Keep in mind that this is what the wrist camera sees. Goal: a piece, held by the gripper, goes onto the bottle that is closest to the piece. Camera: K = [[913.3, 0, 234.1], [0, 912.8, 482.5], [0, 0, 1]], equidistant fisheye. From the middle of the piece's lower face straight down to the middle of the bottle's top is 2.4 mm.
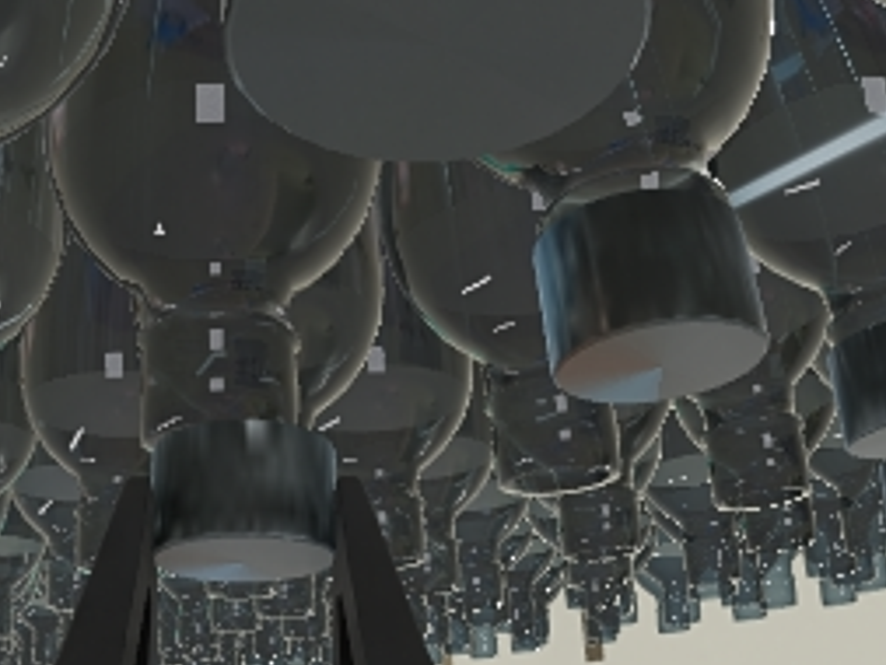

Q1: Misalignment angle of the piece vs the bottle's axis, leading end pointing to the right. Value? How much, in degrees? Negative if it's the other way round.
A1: 1
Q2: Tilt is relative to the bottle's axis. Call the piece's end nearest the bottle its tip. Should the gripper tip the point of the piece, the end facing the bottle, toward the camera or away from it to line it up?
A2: Toward the camera
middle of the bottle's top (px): (219, 443)
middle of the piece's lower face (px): (243, 454)
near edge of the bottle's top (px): (218, 418)
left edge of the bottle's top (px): (141, 445)
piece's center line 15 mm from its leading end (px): (244, 549)
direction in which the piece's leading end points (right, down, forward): [0.00, -0.94, 0.33]
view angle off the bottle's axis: 73 degrees
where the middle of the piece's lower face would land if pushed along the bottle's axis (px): (243, 440)
